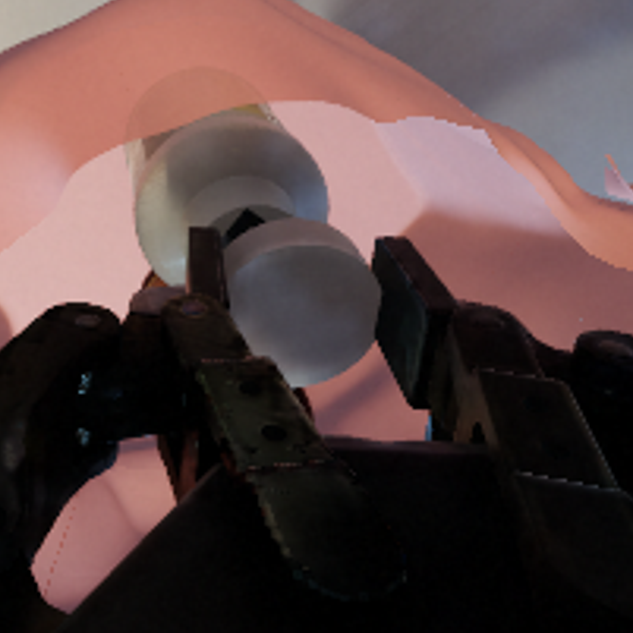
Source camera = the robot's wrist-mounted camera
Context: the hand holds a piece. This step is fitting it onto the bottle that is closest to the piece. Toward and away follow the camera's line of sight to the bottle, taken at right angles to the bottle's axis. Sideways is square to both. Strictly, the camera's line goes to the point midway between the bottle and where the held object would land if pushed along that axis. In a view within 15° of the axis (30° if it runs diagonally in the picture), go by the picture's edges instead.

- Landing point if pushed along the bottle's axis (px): [277, 271]
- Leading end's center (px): [286, 290]
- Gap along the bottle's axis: 9.3 mm
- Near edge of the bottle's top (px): [228, 211]
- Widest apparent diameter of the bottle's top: 124 px
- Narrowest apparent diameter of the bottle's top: 105 px
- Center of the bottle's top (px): [251, 261]
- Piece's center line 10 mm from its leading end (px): [296, 314]
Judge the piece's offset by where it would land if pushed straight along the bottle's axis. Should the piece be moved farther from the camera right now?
No
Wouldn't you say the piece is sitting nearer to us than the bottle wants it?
No
